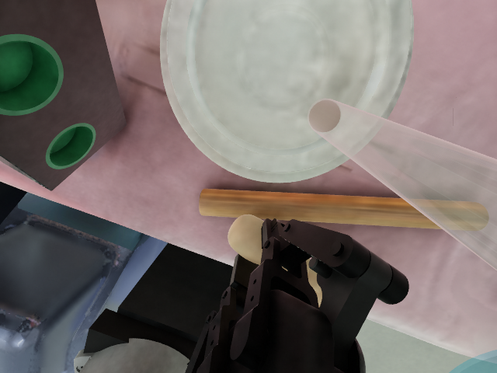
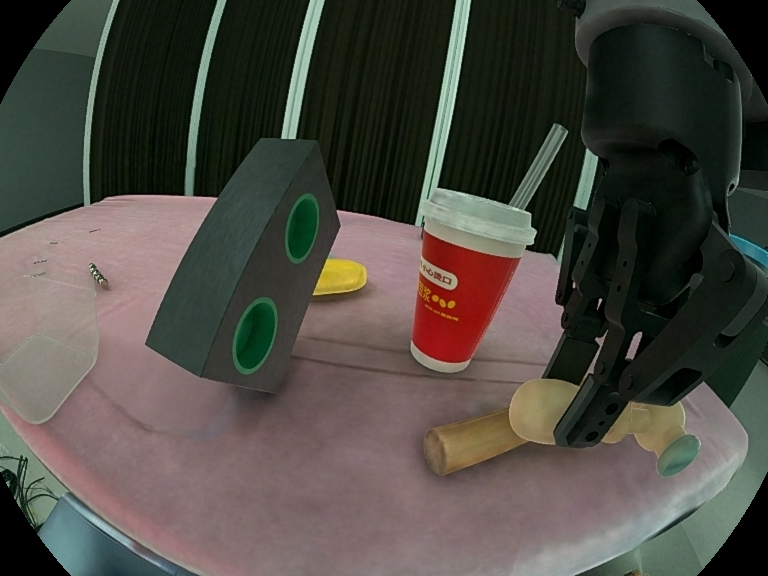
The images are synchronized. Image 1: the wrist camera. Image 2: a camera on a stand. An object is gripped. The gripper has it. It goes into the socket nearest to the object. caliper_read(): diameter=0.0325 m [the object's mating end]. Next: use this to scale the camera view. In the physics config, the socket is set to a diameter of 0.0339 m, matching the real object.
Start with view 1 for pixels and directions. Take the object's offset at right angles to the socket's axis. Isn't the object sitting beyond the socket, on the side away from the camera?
Yes
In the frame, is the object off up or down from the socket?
up
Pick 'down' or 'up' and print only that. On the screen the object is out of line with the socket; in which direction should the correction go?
down
